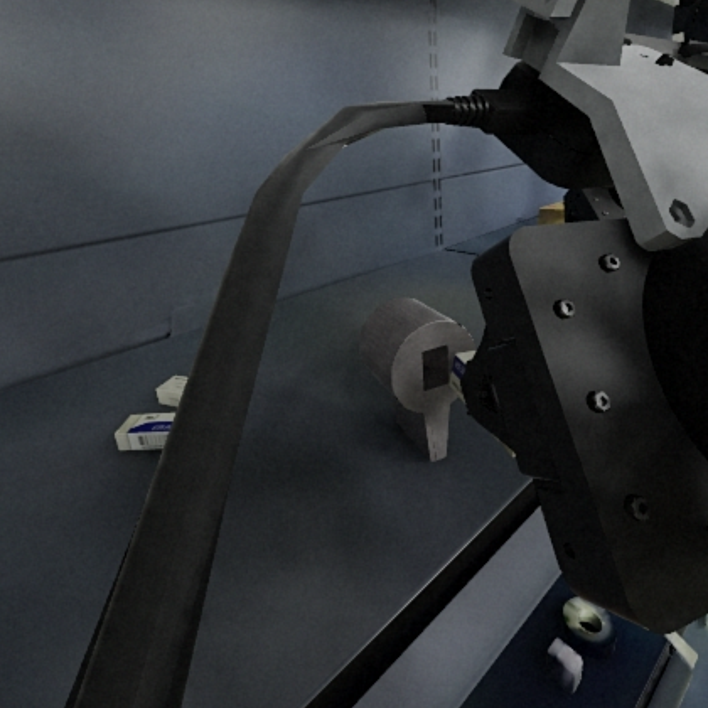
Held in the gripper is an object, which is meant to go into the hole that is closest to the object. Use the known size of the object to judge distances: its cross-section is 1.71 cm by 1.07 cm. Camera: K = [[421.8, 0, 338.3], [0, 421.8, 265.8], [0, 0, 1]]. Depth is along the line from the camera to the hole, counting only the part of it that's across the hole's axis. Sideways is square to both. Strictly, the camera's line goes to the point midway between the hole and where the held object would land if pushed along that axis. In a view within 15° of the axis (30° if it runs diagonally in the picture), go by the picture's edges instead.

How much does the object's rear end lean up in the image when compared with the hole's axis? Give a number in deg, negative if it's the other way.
-8
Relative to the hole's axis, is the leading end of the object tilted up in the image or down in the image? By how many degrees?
up, 8 degrees
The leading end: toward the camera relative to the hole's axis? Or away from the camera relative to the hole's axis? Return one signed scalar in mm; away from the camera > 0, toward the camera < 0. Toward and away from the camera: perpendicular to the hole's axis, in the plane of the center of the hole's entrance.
8.0
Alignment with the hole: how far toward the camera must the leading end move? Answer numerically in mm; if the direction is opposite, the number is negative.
8.0
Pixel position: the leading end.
(461,367)
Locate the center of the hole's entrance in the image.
(435,368)
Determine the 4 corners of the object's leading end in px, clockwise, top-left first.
(454,353), (475,349), (468,381), (448,385)
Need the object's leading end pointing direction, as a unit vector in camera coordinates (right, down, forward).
[-0.33, -0.38, 0.87]
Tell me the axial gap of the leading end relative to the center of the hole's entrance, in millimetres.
4.2 mm
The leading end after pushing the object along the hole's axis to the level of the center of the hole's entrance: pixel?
(455,363)
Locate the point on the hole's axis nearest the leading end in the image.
(441,372)
